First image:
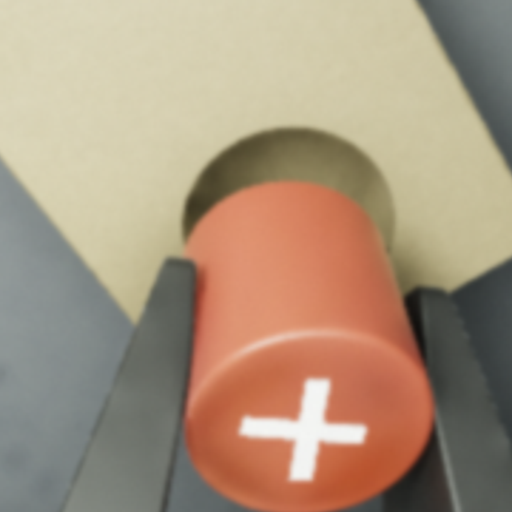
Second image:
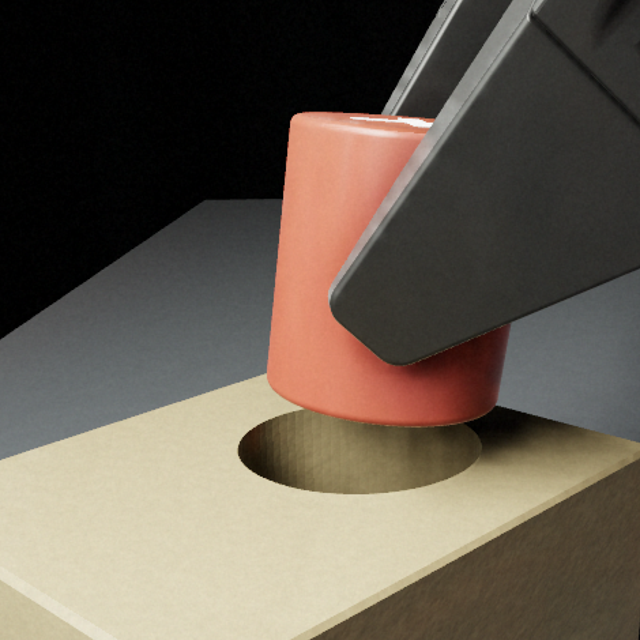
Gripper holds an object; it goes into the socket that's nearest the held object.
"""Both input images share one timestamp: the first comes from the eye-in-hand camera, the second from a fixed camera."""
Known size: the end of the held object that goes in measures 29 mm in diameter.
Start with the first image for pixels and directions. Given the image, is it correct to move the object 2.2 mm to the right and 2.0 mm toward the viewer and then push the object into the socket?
No. Swing the object's tail end 7° toward the viewer, pivoting on its leading end. Then make that move, and slide it straight in.
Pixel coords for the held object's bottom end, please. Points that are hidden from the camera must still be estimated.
(283, 267)
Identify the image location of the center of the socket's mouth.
(289, 227)
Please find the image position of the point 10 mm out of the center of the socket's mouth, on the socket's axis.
(298, 259)
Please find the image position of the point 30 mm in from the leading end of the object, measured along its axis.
(314, 415)
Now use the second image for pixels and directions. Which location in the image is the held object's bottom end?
(381, 391)
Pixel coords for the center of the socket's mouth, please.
(358, 444)
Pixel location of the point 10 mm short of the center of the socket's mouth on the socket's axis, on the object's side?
(357, 368)
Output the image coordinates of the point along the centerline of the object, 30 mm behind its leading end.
(409, 141)
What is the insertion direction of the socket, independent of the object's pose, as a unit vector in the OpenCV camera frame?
[0.04, 0.94, 0.35]
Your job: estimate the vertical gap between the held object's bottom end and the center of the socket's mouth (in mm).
7.3 mm
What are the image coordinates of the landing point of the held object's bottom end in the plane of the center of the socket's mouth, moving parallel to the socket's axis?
(381, 446)
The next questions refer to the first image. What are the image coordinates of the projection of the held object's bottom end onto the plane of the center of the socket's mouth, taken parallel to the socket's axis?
(278, 243)
